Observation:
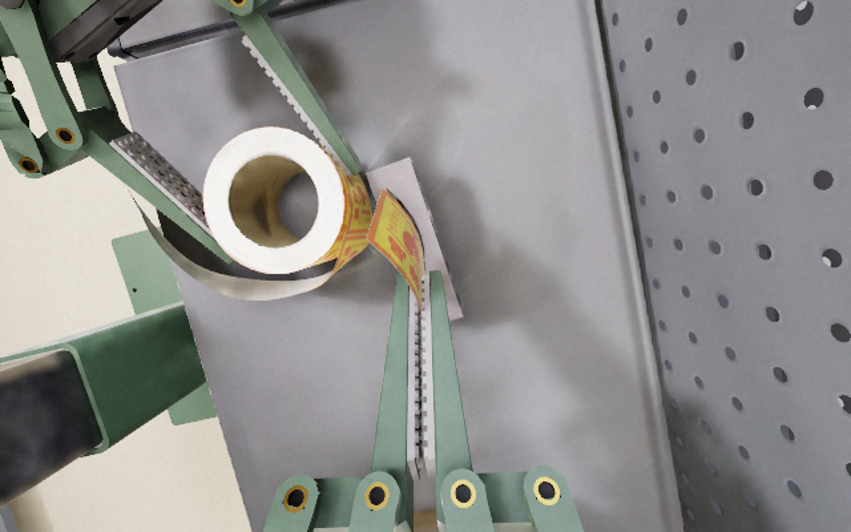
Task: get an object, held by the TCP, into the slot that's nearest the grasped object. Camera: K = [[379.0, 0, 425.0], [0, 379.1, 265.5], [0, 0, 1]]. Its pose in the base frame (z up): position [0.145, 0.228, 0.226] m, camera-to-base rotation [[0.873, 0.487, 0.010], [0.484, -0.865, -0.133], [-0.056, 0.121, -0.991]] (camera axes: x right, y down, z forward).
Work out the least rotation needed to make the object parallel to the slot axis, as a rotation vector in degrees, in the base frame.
[-18, -14, 0]
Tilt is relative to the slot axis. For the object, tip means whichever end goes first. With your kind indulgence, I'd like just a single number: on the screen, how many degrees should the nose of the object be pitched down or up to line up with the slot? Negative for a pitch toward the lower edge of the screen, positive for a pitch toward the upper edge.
-23°
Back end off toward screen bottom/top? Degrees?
Toward screen bottom, 23°
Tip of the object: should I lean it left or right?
Right.
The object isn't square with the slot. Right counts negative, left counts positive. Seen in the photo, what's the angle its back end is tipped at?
-3°
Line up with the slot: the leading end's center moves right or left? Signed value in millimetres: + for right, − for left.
0
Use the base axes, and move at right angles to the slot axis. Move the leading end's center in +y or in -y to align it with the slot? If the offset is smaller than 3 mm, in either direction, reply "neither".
neither
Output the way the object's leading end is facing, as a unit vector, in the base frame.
[-0.23, 0.31, -0.92]
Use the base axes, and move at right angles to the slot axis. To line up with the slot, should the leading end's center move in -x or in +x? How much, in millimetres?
0 mm
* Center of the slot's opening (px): [412, 236]
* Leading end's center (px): [410, 236]
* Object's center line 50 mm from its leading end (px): [406, 296]
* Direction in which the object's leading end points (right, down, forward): [0.00, -0.49, 0.87]
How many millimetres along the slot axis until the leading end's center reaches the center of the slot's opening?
Hard to tell when looking along the axis: probably 0 to 20 mm. A look from the side would help.
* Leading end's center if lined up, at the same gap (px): [409, 237]
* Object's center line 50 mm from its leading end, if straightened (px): [396, 242]
